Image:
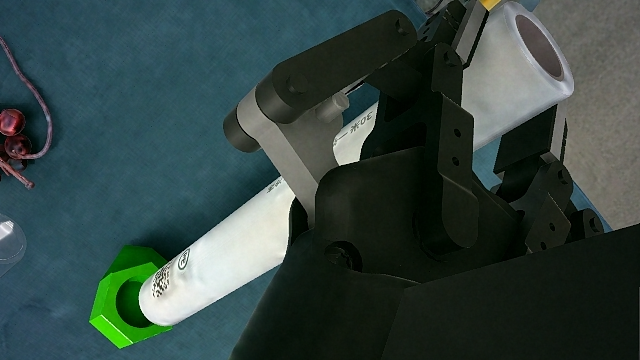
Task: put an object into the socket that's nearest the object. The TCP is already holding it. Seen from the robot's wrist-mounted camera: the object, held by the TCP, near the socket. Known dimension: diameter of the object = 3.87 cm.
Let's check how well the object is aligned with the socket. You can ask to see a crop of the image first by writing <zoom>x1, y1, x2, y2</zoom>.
<zoom>80, 180, 260, 360</zoom>
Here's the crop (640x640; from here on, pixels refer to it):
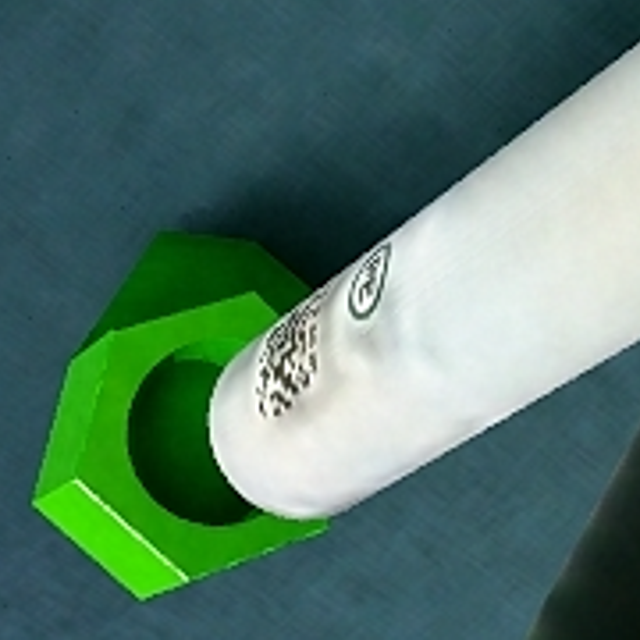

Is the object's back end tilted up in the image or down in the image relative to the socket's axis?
up

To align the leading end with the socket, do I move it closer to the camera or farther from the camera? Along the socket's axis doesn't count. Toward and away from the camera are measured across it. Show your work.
Leading end at [300, 424], socket at [222, 430]
Gap along the axis ≈ 34.0 mm
Pushed straight in, it lands at [245, 452]
Its miss has a component of 10.5 px farther from the camera
Scale that way ≈ 4.69 px/mm
Offset = 10.5 / 4.69 = 2.2 mm
Answer: closer

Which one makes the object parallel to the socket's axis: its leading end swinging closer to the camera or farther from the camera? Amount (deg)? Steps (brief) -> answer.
If it were straight, the object would be seen about 22° from end-on
It's seen about 29° from end-on
Its back end leans 29 - 22 = 7° farther from the camera, so its leading end points closer to the camera
Answer: 7° farther
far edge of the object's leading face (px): [377, 385]
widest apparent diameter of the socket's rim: 189 px
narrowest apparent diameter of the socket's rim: 184 px
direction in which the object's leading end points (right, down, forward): [-0.62, 0.43, 0.66]
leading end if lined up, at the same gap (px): [276, 400]
